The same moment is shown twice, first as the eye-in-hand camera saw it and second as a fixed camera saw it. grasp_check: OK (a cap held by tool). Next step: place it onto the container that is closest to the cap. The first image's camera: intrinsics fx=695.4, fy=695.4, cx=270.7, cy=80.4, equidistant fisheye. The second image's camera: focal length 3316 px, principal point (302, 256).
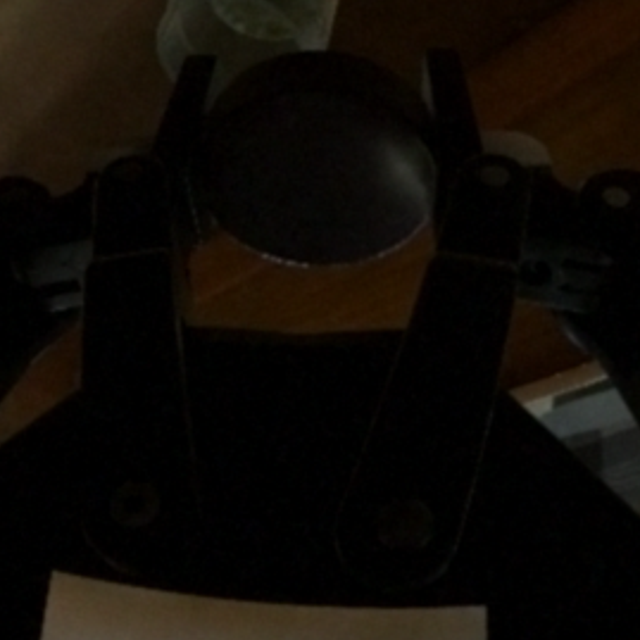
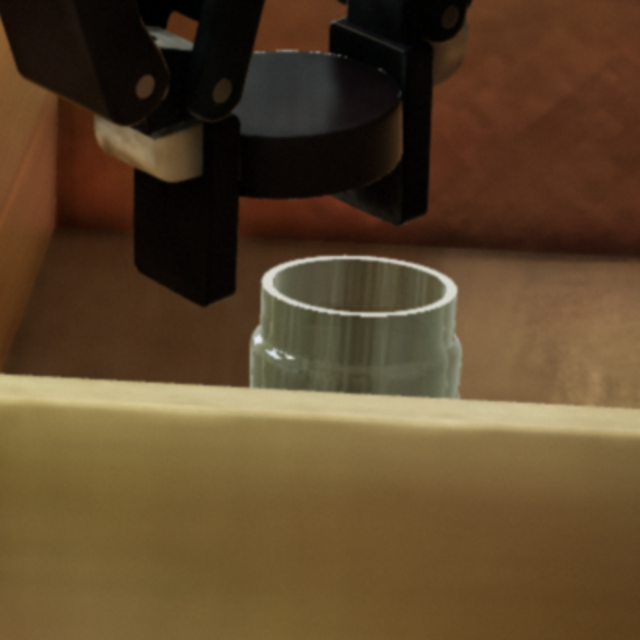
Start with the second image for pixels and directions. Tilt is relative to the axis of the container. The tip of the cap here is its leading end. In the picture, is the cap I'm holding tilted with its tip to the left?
No
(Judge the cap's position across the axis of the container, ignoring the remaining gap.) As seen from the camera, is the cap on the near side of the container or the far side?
near
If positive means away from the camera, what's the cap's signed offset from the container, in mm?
-22.4 mm
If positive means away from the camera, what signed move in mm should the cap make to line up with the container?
+22.4 mm
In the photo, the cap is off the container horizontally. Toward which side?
The left side
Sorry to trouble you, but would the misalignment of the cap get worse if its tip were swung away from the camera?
Yes
